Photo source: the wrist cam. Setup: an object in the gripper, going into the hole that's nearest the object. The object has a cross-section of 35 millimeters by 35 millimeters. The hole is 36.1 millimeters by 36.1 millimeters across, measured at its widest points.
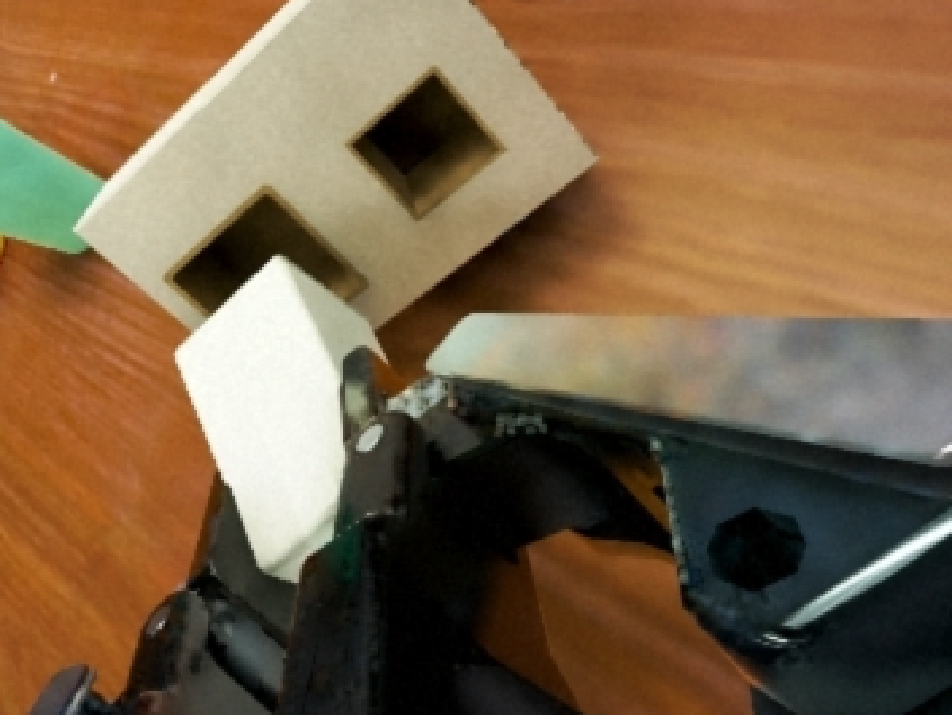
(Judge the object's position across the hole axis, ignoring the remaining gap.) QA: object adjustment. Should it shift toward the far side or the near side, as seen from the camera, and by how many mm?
Near side, 3.2 mm
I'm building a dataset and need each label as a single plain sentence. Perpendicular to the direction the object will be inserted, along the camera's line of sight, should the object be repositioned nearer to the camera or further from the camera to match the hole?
It should be repositioned nearer to the camera.
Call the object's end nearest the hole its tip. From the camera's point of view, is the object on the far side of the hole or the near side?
The far side
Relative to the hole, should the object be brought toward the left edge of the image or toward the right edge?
It should be brought toward the left edge.
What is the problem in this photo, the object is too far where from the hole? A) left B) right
B
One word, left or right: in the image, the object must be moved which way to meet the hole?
left
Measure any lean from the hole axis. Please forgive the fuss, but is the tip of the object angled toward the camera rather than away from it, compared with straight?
Yes
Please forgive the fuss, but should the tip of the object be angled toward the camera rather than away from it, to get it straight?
No
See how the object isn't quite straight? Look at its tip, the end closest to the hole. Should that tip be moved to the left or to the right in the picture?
Right
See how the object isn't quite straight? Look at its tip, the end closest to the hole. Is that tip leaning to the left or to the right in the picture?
Left
